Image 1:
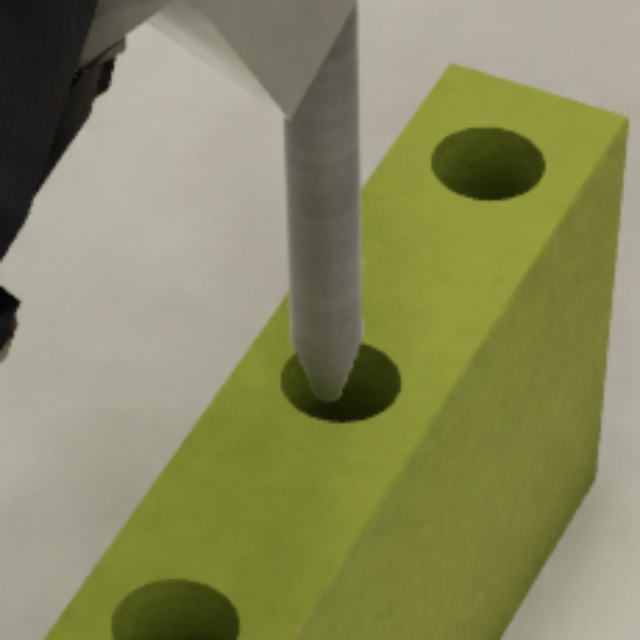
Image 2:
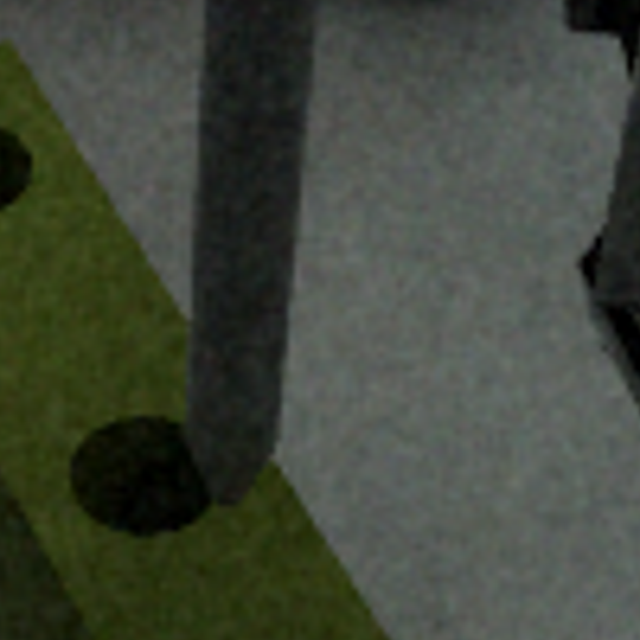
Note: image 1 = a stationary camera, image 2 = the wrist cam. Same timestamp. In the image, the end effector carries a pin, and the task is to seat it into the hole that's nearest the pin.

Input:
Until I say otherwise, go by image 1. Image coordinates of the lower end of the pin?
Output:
[328, 395]
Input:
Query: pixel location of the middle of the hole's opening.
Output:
[341, 380]
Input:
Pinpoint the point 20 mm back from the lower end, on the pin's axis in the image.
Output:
[323, 215]
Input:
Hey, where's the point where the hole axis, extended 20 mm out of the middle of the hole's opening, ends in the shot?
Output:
[347, 202]
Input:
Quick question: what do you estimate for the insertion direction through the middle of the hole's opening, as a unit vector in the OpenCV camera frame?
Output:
[-0.02, 0.75, 0.66]
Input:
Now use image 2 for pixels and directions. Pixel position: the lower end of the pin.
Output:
[227, 496]
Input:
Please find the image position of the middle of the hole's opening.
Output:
[144, 475]
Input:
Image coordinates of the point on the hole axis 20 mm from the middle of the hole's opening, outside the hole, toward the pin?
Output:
[152, 279]
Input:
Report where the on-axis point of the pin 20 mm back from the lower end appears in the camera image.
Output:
[240, 305]
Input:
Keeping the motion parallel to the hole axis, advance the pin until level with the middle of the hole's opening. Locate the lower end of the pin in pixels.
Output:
[223, 548]
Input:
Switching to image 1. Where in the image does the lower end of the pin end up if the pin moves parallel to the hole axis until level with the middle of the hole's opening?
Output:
[326, 445]
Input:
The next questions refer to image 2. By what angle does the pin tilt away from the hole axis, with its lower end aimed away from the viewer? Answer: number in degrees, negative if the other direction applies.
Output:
2.7
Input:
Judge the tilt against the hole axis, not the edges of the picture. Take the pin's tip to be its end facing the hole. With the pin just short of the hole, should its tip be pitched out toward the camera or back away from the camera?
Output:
Out toward the camera
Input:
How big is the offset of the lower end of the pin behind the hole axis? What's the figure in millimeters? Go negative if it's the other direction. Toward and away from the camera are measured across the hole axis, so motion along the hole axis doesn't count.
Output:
-5.7
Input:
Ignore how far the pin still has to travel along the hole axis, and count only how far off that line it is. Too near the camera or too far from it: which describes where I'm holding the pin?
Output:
Too near the camera.
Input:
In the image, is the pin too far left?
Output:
No
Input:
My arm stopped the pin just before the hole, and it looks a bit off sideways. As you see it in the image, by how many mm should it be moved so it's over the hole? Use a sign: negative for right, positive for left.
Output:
+5.6 mm
